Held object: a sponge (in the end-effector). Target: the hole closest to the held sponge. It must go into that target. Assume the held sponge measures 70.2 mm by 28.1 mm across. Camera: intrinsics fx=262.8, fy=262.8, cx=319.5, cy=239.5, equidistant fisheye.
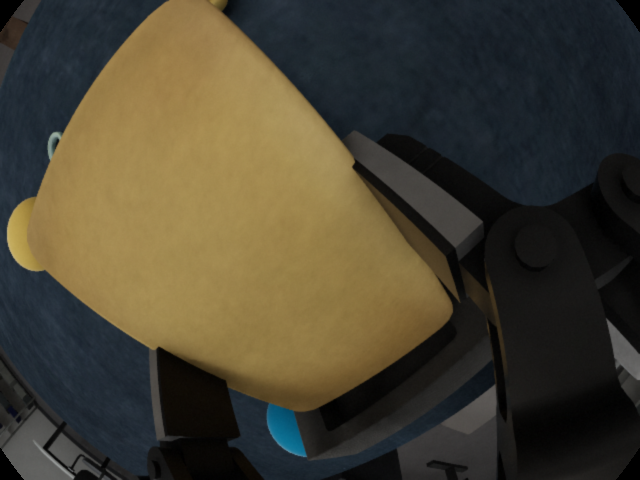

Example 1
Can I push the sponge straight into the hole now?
No. Tilt the sponge's back end 12° down in the image and 4° away from the camera, pivoting on its leading end. Shift the sponge 6.8 mm down in the image and 1.6 mm away from the camera. Then slide it straight in.

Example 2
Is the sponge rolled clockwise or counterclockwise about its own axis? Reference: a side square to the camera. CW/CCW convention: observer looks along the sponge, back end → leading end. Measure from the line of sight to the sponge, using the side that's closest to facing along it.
Clockwise
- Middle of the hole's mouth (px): [372, 365]
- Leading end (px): [366, 346]
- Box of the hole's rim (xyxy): [309, 281, 459, 433]
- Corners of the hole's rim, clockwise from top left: [309, 381], [416, 281], [459, 333], [327, 433]
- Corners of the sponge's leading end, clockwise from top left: [300, 360], [415, 275], [452, 320], [311, 412]
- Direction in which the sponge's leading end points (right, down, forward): [0.62, 0.61, 0.49]
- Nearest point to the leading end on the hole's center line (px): [358, 362]
